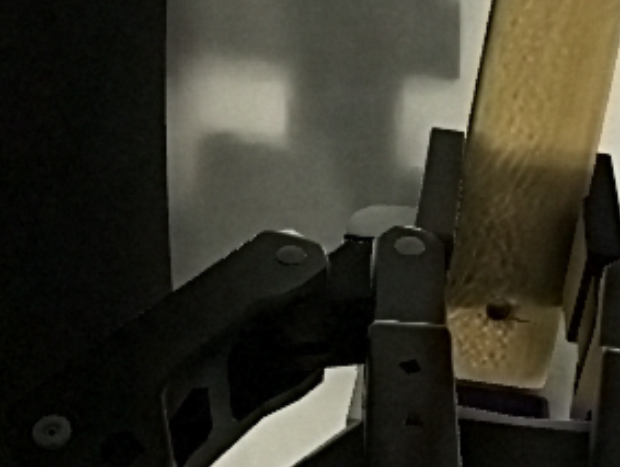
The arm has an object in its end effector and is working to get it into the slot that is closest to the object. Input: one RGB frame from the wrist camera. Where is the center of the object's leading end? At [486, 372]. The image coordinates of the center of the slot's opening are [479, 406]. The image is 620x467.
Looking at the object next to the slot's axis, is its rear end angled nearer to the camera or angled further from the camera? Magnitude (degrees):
Further, 3.1 degrees
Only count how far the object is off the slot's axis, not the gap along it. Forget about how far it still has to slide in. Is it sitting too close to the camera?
No
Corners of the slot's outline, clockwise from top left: [418, 380], [542, 397], [543, 433], [413, 414]
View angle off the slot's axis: 50.9 degrees
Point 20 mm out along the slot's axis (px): [496, 329]
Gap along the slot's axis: 0.26 cm
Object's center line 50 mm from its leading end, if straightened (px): [529, 162]
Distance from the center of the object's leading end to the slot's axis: 0.87 cm
